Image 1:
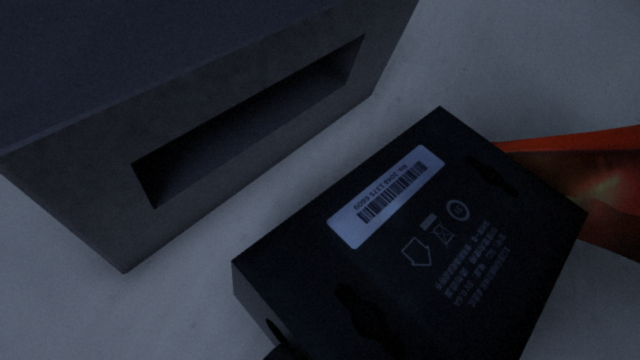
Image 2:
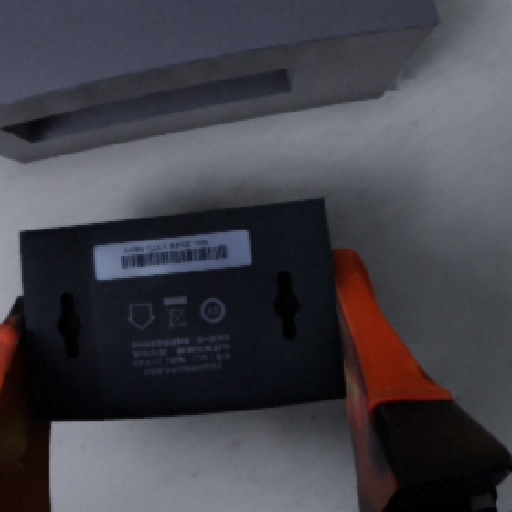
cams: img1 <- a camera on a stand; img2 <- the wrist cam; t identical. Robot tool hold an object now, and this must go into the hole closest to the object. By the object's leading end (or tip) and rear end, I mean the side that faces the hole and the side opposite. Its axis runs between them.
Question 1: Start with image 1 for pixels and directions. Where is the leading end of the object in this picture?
[350, 187]
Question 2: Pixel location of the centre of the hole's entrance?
[271, 111]
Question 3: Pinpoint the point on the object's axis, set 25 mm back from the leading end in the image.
[417, 249]
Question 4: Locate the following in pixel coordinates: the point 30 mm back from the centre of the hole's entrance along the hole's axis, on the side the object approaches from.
[343, 178]
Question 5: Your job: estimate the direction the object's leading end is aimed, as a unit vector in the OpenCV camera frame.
[-0.69, -0.65, 0.31]
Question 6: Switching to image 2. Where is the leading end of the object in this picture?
[172, 221]
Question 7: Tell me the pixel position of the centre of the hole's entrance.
[148, 107]
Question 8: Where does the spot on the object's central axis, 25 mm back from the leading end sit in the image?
[180, 311]
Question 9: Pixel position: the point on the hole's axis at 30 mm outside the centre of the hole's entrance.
[165, 211]
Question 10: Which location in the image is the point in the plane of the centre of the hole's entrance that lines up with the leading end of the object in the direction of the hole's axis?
[154, 108]
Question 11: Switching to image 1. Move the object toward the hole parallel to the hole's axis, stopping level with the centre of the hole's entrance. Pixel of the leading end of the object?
[273, 116]
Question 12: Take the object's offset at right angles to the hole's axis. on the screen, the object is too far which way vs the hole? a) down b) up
a
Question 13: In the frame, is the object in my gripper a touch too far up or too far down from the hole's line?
down
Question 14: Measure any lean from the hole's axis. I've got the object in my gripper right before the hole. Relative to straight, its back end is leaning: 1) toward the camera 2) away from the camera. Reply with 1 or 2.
1
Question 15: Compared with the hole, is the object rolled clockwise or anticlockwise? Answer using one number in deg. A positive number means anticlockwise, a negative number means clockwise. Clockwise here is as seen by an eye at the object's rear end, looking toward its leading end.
-3
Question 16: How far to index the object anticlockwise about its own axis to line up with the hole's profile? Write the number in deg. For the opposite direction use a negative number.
3
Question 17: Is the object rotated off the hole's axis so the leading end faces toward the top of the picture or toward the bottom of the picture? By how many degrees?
0°
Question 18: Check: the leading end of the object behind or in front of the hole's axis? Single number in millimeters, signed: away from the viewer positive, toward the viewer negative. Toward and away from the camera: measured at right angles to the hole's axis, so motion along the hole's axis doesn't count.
3.0
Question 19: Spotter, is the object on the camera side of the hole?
No
